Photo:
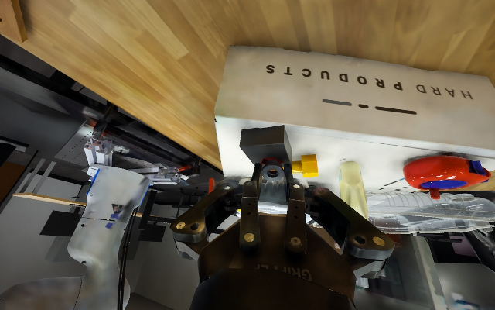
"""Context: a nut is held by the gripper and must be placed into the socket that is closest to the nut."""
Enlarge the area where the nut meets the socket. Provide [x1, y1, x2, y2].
[210, 120, 310, 220]
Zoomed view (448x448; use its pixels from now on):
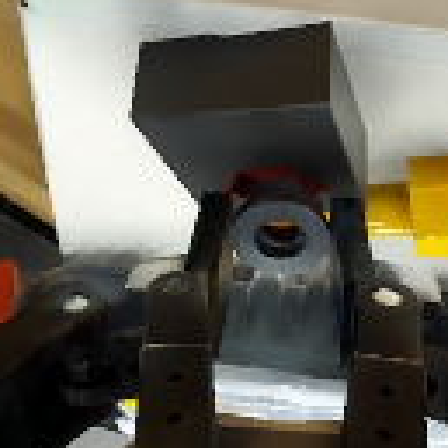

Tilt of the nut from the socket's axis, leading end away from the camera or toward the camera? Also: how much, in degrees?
away, 27°

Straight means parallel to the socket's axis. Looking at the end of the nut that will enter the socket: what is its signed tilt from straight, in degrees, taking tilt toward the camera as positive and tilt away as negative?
-27°

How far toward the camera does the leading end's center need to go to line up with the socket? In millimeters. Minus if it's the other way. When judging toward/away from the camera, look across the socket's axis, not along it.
-3

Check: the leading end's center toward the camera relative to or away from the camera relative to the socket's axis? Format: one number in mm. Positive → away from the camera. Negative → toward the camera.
-3

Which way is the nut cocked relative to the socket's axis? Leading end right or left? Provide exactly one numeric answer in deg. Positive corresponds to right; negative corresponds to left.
-1

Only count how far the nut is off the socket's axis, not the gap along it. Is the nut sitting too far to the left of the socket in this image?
No

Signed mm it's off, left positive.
-2 mm
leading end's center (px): (280, 207)
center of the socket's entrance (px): (273, 189)
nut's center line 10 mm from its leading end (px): (279, 235)
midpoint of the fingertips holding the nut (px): (280, 228)
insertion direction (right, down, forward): [0.11, -0.90, 0.43]
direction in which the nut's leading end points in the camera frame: [0.13, -0.60, 0.79]
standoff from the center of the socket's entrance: 6 mm
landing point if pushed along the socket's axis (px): (281, 184)
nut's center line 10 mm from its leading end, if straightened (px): (278, 245)
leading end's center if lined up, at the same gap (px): (272, 212)
